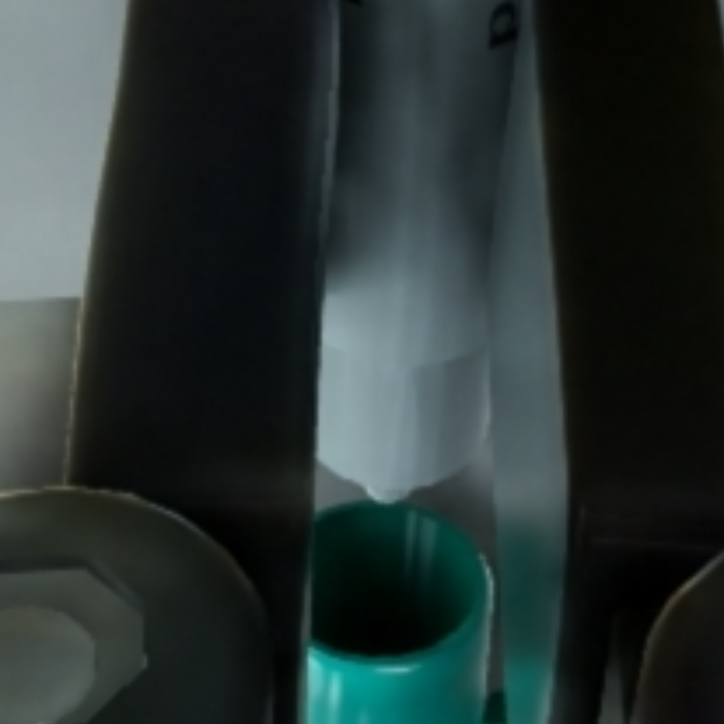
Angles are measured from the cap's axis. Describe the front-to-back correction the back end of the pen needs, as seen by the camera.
Leaning away from the camera
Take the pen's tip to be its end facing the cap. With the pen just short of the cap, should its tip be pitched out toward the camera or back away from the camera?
Out toward the camera
